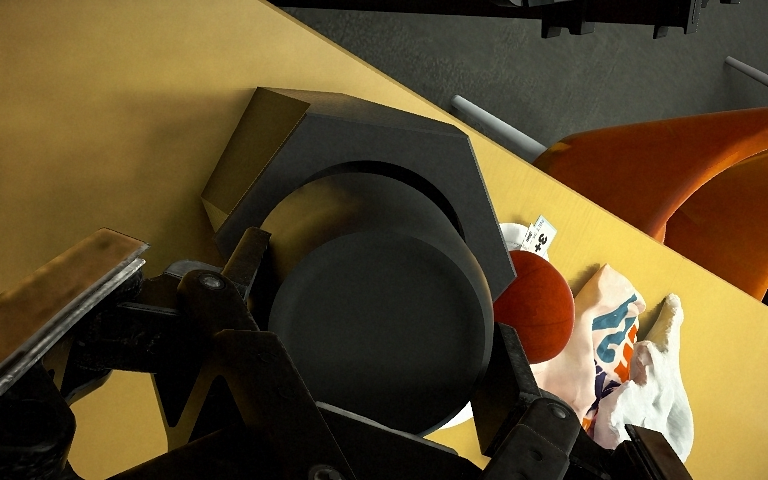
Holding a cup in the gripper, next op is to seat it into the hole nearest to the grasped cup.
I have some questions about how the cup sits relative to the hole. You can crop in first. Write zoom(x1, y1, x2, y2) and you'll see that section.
zoom(130, 10, 600, 480)
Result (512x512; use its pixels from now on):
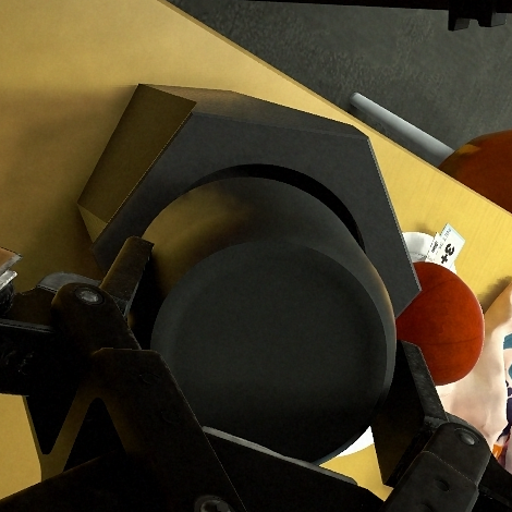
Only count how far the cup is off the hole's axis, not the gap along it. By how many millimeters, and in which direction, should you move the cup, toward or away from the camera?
0.7 mm away from the camera
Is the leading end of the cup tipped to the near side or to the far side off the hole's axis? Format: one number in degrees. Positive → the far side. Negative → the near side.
+10.5
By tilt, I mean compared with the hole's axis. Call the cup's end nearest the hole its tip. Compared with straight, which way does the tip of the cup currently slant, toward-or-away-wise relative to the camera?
Away from the camera
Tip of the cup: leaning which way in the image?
Left
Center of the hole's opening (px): [259, 270]
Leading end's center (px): [250, 297]
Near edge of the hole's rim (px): [252, 161]
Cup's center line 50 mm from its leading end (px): [262, 334]
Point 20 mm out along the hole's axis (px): [261, 289]
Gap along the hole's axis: 28.1 mm
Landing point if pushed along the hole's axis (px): [249, 269]
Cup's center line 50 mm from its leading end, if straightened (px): [253, 368]
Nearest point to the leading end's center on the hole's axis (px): [261, 298]
